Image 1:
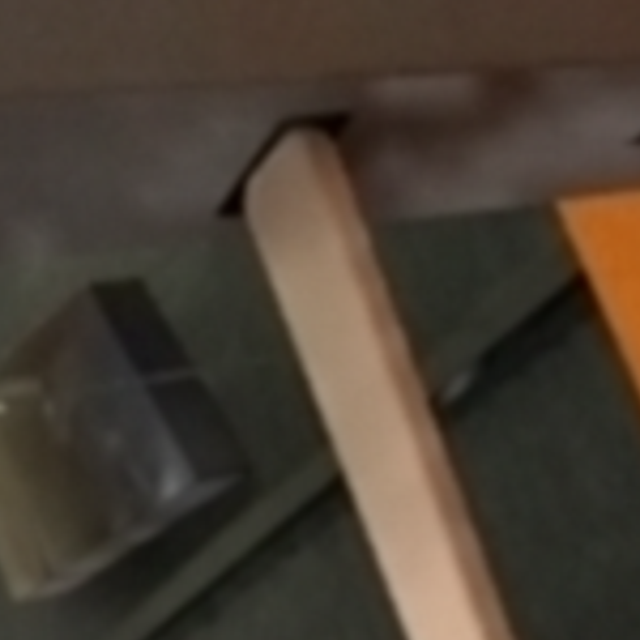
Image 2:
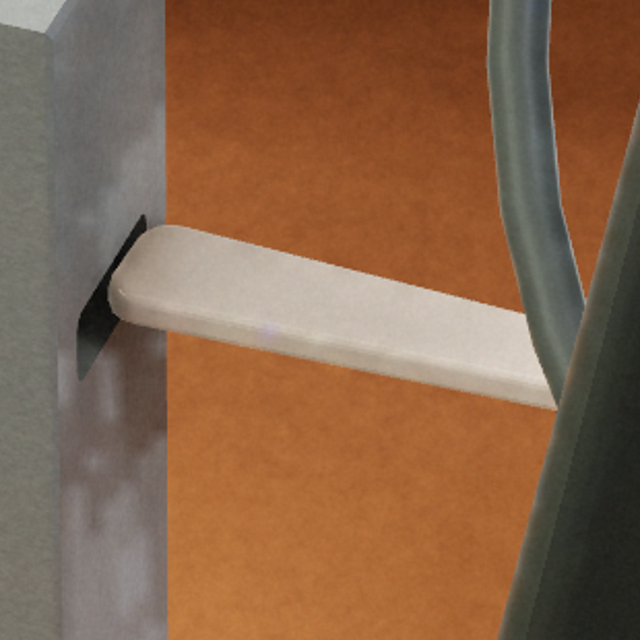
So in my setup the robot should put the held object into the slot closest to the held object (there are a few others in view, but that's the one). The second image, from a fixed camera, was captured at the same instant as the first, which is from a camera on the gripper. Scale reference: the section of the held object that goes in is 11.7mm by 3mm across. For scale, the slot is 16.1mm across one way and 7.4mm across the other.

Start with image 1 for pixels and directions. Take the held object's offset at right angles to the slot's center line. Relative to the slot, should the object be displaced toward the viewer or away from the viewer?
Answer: Away from the viewer
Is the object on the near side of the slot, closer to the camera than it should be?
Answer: Yes
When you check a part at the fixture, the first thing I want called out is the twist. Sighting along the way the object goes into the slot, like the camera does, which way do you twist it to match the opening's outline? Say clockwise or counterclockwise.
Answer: counterclockwise
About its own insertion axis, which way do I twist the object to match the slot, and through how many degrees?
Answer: Counterclockwise, through 3 degrees.
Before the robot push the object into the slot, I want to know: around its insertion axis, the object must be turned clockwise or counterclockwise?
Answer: Counterclockwise
